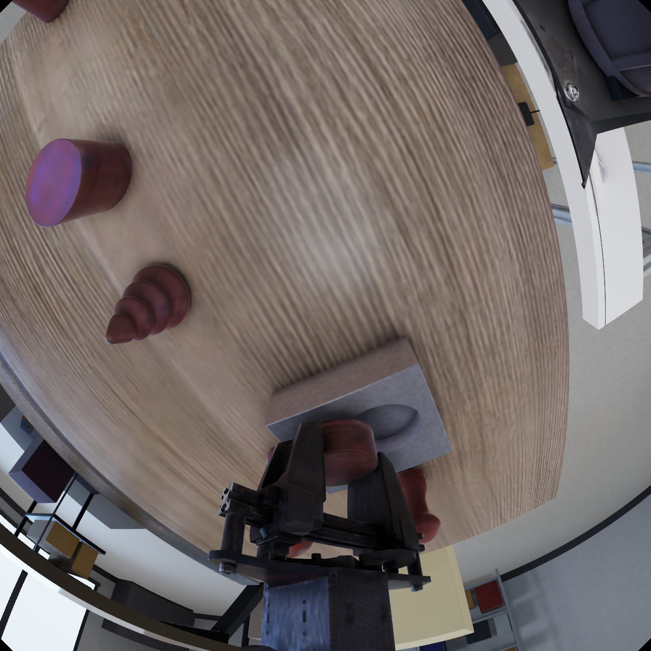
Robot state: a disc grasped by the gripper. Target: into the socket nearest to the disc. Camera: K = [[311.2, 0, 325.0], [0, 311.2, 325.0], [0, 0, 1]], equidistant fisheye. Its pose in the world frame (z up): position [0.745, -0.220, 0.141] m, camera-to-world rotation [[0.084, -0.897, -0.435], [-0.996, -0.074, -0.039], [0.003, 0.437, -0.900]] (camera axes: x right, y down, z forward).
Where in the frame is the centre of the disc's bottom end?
(333, 440)
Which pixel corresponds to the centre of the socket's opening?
(382, 431)
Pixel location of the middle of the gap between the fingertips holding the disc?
(337, 450)
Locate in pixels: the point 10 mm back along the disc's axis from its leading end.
(334, 456)
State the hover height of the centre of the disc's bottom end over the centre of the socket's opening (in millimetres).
3.8
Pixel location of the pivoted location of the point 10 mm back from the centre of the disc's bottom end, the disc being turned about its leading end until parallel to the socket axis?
(334, 454)
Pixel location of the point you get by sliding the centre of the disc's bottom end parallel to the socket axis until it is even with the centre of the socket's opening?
(333, 434)
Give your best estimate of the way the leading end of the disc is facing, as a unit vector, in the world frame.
[0.12, 0.03, -0.99]
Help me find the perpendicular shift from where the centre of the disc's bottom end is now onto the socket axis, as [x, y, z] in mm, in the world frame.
[3.4, -24.9, 0.0]
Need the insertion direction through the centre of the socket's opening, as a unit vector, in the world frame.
[0.00, 0.00, -1.00]
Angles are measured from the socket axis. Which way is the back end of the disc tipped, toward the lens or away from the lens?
Away from the lens
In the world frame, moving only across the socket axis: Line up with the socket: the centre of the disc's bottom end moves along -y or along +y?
-y
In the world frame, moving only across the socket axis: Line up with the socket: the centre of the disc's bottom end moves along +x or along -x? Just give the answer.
+x
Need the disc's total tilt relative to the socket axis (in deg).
7.2
